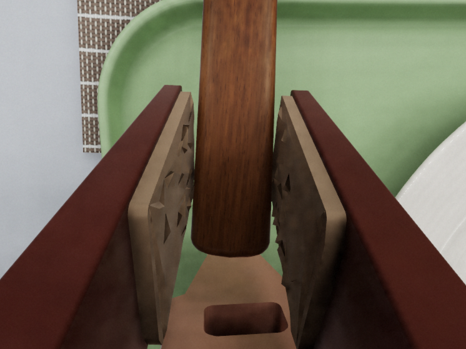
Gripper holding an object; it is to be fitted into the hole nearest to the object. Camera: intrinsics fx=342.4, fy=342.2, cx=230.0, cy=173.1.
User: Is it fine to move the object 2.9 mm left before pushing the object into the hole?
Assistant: No. That move goes the wrong way. Tilt the object's tail end 3° left and 5° toward the camera, pivoting on its leading end. Twist it 4° counterclockwise, as seen from its tail end. Move the object 2.9 mm right. Then push it straight in.
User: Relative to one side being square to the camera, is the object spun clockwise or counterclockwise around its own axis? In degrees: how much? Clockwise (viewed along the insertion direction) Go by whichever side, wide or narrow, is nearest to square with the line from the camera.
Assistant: 1° counterclockwise
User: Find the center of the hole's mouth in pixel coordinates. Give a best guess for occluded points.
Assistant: [244, 317]
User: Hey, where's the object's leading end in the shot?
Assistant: [230, 253]
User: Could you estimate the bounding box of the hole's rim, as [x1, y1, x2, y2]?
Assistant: [203, 301, 290, 337]
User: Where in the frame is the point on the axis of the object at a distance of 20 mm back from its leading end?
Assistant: [233, 162]
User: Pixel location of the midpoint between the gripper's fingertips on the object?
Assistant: [233, 143]
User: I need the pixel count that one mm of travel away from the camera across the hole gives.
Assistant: 2.6
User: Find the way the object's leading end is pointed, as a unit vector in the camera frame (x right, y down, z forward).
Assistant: [-0.04, 1.00, 0.08]
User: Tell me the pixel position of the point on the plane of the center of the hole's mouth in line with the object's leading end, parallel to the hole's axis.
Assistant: [231, 318]
